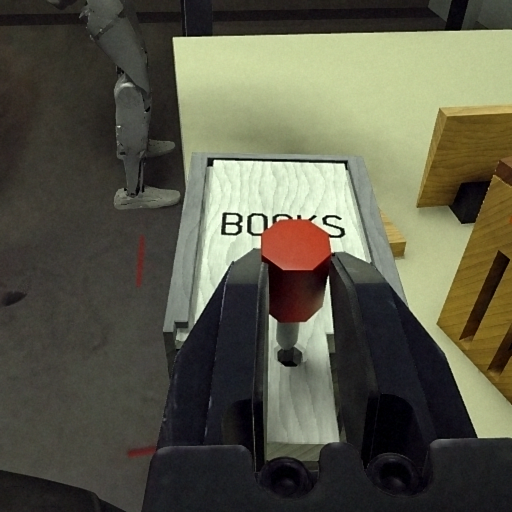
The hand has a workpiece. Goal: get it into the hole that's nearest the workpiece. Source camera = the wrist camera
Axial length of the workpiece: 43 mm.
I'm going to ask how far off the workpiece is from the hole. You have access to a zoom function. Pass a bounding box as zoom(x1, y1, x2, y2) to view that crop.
zoom(210, 250, 340, 380)
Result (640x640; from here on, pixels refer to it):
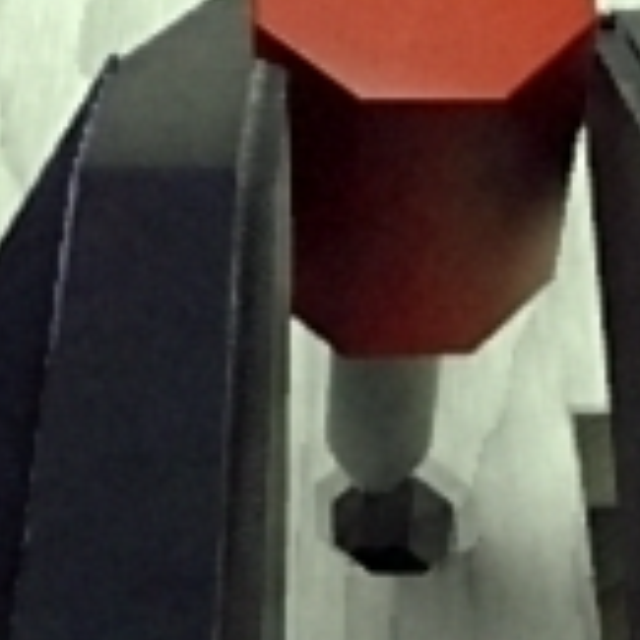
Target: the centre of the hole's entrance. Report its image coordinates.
(394,512)
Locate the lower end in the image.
(374,470)
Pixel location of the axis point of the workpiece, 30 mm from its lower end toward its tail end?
(405,147)
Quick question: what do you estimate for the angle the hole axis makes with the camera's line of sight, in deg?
38°
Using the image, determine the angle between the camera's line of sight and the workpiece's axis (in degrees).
31°
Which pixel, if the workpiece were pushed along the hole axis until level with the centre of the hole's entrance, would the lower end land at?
(371,506)
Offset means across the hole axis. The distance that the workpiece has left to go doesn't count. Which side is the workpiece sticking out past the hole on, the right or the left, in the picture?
left
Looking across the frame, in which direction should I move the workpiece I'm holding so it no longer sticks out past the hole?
To the right.
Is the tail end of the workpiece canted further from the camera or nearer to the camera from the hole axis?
nearer
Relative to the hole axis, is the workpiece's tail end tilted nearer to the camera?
yes
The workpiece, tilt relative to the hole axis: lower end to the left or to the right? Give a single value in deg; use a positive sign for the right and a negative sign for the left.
0
